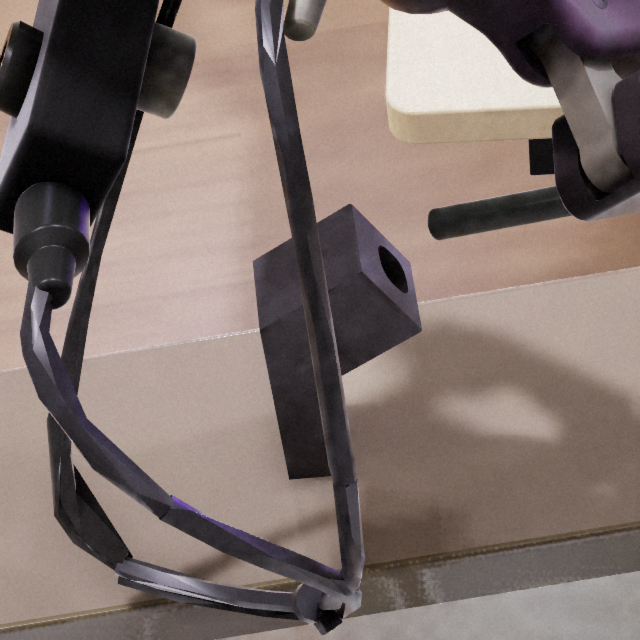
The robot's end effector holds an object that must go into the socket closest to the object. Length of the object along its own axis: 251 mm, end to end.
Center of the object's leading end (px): (431, 225)
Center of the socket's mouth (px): (393, 269)
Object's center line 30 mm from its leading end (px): (540, 205)
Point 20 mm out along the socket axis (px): (457, 232)
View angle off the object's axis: 70°
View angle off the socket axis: 71°
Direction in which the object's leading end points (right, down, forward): [-0.91, 0.16, 0.39]
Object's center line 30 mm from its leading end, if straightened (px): (528, 169)
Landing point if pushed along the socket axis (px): (385, 252)

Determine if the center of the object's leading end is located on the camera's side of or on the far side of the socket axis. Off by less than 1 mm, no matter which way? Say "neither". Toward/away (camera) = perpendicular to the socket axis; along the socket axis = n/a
Far side

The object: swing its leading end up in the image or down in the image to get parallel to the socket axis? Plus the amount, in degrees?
Down, 18°

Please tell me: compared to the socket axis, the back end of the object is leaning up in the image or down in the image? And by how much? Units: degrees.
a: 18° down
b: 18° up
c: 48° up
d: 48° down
a
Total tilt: 19°
